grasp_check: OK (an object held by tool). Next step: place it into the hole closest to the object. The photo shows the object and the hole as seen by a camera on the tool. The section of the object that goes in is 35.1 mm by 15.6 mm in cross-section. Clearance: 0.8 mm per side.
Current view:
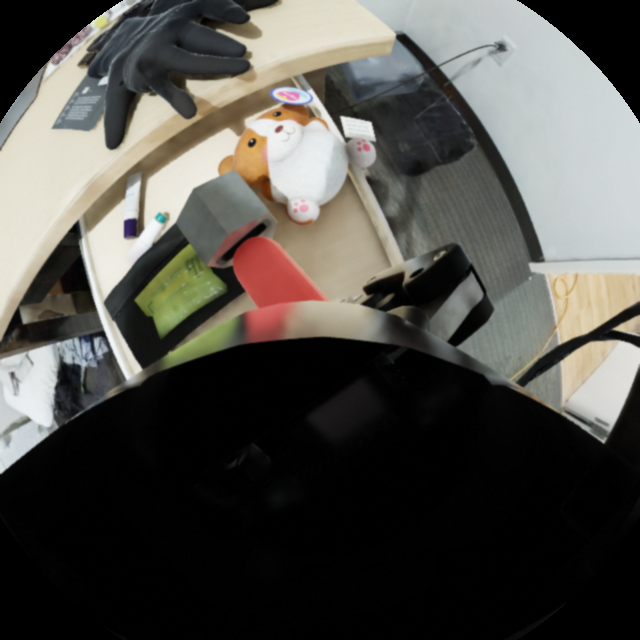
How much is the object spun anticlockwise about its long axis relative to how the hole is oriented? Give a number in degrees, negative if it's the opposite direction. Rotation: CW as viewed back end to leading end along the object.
15
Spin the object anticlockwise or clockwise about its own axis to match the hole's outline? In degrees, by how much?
15° clockwise
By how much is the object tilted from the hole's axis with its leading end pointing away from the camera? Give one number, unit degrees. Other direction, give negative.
-1
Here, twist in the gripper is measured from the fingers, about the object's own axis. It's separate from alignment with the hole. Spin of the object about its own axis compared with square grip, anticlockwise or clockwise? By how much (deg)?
14° anticlockwise
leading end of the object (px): (244, 244)
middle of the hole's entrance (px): (243, 242)
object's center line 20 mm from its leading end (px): (262, 267)
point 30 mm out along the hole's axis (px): (270, 277)
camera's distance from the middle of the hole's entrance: 17.5 cm
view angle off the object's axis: 73°
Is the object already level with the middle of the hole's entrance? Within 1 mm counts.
yes
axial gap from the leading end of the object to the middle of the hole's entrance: 0.5 mm
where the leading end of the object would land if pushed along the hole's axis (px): (243, 243)
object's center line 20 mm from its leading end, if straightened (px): (261, 267)
